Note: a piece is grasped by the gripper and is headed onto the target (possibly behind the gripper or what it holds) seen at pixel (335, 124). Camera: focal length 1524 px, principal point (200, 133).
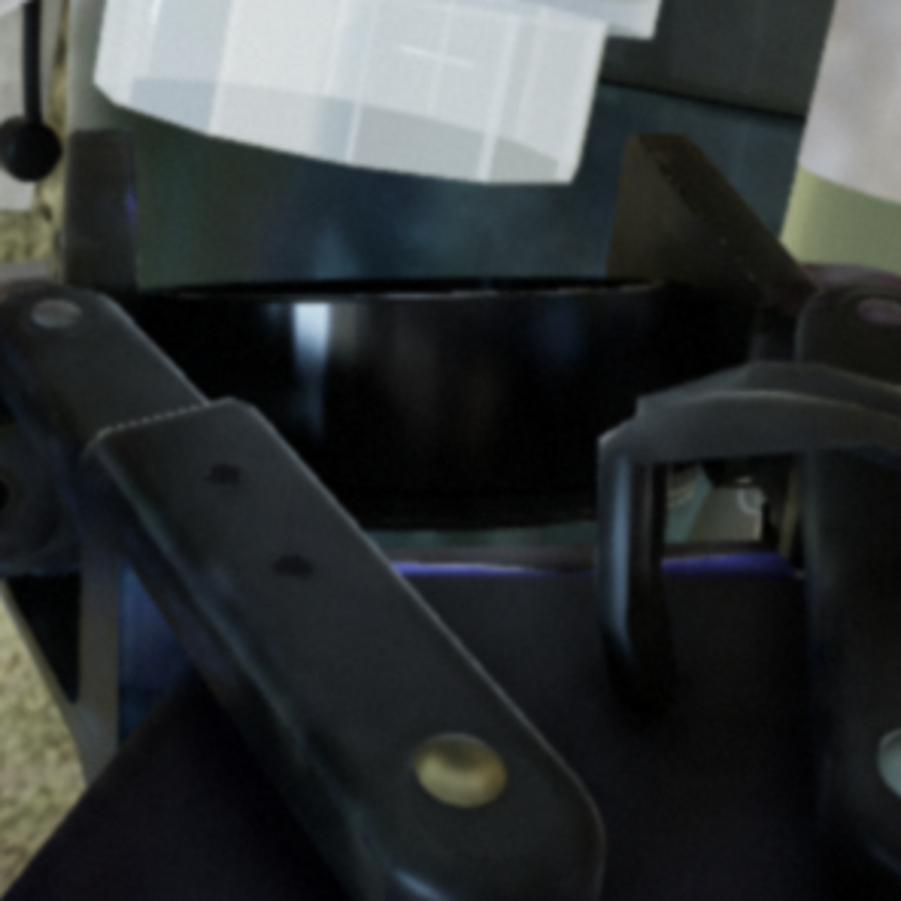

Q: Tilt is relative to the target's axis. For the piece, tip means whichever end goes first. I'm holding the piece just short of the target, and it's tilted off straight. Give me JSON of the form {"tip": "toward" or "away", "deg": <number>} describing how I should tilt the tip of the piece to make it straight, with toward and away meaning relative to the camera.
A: {"tip": "toward", "deg": 11}

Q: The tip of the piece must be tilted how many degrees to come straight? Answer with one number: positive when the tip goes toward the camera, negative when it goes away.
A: +11°

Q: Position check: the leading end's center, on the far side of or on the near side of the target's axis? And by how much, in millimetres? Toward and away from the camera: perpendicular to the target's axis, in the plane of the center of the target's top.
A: Hard to tell from this view: probably between 3 mm to the near side and 7 mm to the far side. A closer look or another angle would help.

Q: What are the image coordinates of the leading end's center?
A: (403, 285)

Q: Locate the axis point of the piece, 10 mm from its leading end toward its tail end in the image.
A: (406, 385)

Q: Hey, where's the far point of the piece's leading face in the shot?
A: (407, 277)

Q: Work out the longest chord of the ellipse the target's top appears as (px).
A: 489 px

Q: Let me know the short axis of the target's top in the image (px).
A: 65 px

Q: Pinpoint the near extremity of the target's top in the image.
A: (319, 159)

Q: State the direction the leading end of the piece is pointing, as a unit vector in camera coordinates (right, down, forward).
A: [-0.02, -1.00, 0.07]

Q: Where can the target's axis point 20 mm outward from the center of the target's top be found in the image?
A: (300, 315)

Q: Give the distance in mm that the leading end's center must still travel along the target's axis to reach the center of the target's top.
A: 15 mm

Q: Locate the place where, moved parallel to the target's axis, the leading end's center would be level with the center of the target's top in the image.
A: (431, 142)
